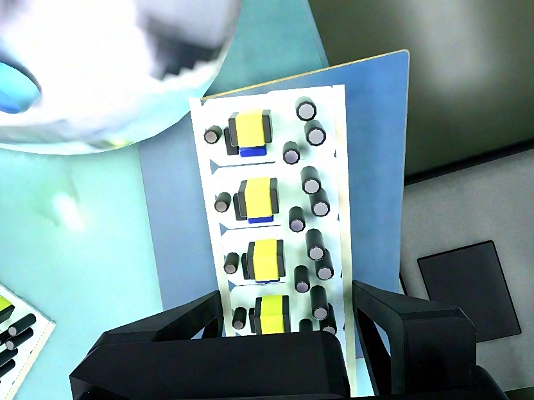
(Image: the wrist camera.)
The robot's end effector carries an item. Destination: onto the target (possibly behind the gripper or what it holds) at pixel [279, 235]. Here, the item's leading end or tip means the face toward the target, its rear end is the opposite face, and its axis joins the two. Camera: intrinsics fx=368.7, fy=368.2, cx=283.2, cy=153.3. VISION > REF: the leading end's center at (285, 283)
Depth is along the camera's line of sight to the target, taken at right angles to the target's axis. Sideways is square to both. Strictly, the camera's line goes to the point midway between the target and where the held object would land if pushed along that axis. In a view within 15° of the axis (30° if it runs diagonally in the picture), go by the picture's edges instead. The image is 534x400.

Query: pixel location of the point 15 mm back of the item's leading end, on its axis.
(285, 304)

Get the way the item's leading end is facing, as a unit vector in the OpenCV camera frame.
[0.00, -0.28, 0.96]

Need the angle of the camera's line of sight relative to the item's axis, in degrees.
36°

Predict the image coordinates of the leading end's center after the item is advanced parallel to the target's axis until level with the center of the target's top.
(295, 255)

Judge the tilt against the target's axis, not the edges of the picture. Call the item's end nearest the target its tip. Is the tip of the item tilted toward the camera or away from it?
toward

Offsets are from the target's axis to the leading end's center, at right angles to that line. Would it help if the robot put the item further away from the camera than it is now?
No

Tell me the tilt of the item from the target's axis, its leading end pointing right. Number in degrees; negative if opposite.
-12

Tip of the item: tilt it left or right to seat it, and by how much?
Right by 12°
